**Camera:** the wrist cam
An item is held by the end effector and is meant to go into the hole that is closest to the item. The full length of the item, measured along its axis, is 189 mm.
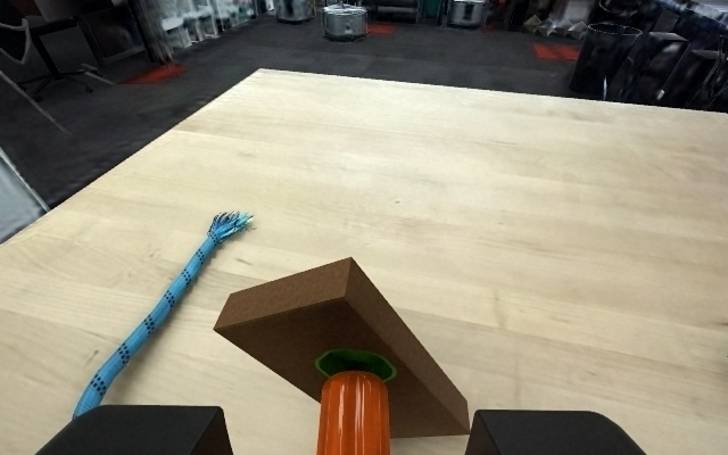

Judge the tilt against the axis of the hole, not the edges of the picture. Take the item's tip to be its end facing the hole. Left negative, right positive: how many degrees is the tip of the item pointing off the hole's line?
-6°

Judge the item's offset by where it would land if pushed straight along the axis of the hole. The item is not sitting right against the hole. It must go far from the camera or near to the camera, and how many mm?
Near to the camera, by 4 mm.

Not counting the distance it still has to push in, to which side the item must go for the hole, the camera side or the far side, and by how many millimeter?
To the camera side, 4 mm.

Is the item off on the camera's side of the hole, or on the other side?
the other side
